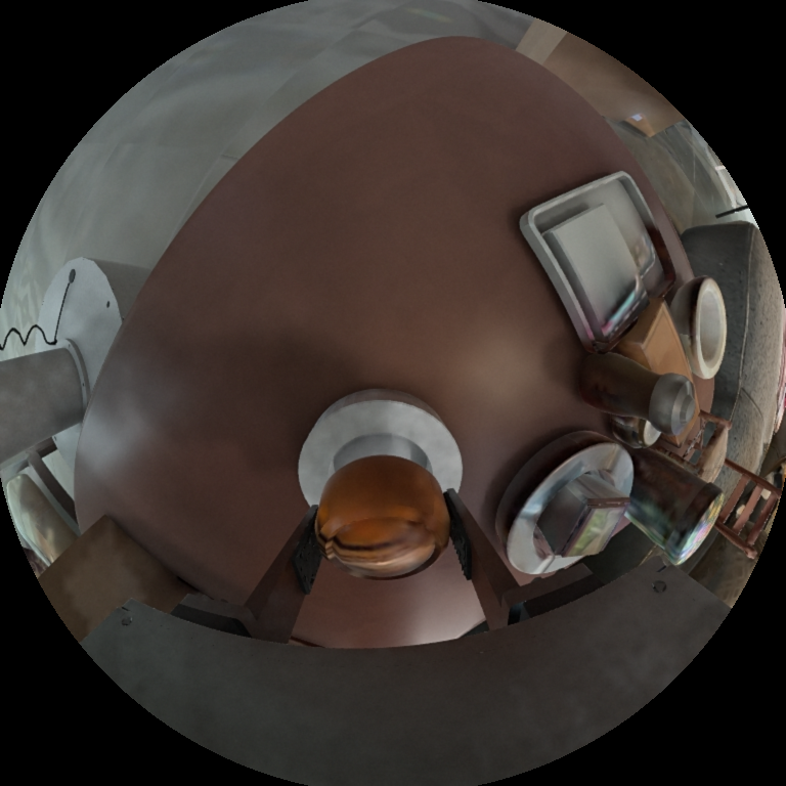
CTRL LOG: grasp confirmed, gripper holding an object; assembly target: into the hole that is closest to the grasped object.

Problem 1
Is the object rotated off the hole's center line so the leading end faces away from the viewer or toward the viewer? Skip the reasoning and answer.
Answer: toward
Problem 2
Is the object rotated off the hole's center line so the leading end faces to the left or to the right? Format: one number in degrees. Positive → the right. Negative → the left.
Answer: 0
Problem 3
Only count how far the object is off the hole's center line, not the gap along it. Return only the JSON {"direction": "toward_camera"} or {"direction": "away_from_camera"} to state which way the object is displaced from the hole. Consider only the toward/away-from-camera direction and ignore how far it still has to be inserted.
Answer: {"direction": "toward_camera"}
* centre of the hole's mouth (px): (380, 481)
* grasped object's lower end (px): (382, 498)
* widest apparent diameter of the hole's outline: 105 px
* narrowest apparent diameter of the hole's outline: 88 px
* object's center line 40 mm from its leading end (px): (383, 555)
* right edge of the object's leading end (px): (437, 496)
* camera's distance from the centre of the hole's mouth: 19.2 cm
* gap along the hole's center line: 32 mm
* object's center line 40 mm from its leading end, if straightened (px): (384, 548)
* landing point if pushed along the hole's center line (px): (381, 471)
